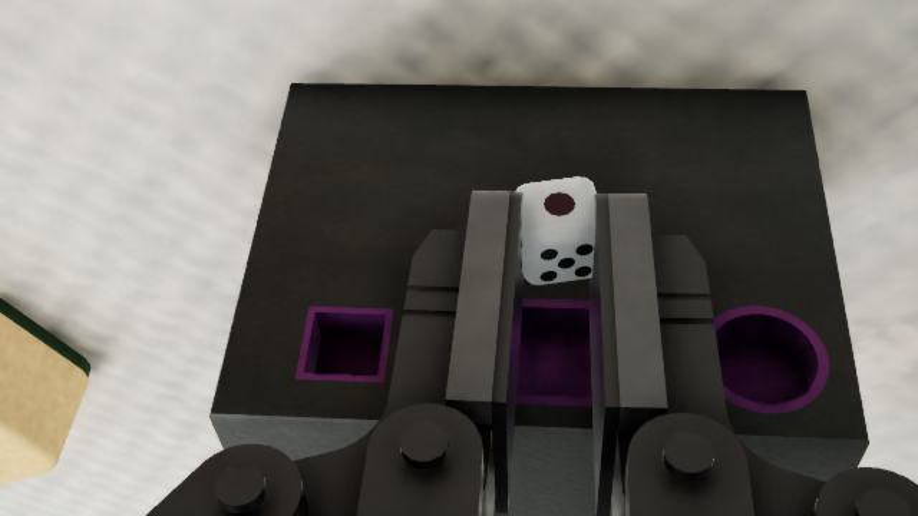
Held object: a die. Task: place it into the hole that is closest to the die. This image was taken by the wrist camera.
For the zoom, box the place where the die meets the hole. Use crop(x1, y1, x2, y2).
crop(440, 150, 730, 440)
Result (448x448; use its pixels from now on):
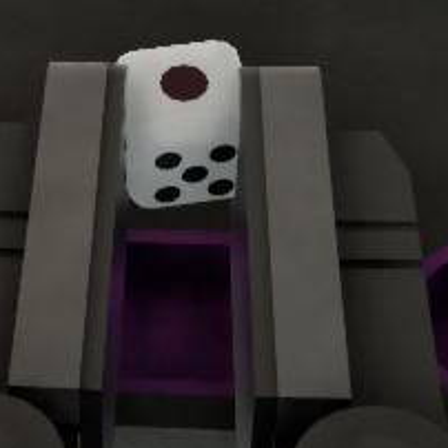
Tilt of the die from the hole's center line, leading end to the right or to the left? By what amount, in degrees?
0°
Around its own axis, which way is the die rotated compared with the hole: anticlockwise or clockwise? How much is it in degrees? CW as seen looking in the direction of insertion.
anticlockwise, 12°
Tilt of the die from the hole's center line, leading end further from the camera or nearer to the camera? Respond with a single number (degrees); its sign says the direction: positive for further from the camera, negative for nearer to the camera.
0
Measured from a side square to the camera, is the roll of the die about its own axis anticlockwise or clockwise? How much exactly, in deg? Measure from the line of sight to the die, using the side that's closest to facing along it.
anticlockwise, 12°
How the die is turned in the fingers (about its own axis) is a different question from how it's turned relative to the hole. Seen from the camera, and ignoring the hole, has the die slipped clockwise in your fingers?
No
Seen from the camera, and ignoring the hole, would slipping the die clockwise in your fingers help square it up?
Yes
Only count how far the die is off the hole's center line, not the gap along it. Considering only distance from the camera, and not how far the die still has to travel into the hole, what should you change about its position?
Move it closer to the camera
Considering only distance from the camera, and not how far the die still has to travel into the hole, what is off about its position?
It is too far from the camera
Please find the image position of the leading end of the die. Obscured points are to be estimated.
(181, 163)
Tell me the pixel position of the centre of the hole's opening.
(171, 309)
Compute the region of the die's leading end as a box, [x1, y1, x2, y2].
[112, 110, 253, 219]
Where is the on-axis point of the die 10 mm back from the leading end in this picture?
(183, 92)
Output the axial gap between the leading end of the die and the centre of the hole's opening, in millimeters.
15.6 mm
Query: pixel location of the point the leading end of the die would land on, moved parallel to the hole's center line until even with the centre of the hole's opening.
(178, 263)
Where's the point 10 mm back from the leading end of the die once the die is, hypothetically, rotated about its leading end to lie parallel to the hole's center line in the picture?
(184, 91)
